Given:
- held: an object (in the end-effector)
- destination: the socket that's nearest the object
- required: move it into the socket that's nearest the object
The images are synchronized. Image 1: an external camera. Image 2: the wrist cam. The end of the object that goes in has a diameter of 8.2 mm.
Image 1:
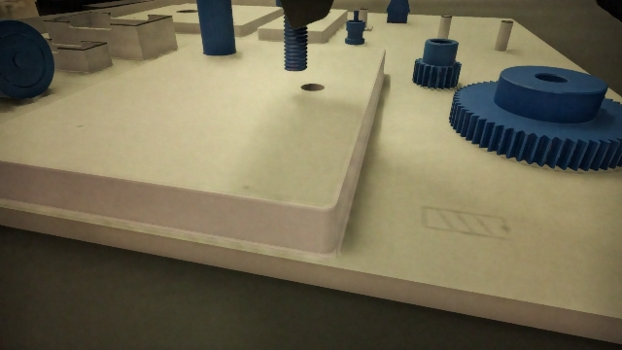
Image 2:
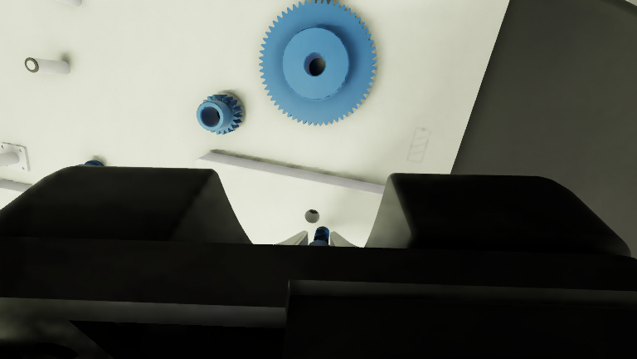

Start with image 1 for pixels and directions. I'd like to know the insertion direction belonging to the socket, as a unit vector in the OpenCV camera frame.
[-0.01, 0.86, 0.52]
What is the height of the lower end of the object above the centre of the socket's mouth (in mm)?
8.7
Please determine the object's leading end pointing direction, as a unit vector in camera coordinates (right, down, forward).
[-0.02, 0.86, 0.50]
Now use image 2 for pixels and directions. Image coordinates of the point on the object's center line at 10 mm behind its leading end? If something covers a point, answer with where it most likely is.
(321, 240)
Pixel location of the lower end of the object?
(322, 232)
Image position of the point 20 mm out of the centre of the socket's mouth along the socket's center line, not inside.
(308, 232)
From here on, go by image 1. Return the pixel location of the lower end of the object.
(295, 68)
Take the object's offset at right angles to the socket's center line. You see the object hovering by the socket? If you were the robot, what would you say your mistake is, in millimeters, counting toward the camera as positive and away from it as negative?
+6.5 mm
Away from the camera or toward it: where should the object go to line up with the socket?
Away from it
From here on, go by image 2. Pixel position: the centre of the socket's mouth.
(312, 216)
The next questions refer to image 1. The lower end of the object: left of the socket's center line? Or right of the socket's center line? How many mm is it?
6.2 mm left
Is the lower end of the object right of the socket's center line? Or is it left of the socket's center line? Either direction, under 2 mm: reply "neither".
Left
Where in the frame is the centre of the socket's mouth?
(312, 87)
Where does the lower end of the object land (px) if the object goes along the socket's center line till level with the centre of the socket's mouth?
(296, 92)
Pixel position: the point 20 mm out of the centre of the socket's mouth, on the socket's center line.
(313, 31)
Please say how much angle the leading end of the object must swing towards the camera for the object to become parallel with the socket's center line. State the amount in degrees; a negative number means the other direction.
-1
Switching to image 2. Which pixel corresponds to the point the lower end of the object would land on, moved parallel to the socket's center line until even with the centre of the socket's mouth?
(323, 225)
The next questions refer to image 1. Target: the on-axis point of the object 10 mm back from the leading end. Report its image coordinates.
(295, 39)
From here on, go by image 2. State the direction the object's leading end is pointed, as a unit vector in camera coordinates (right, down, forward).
[0.10, -0.29, 0.95]
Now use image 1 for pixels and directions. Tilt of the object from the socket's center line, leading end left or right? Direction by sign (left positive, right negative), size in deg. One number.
1
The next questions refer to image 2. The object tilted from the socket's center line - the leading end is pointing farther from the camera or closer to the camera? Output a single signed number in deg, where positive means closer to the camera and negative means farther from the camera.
0
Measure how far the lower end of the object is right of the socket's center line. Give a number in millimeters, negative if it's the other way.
7.8
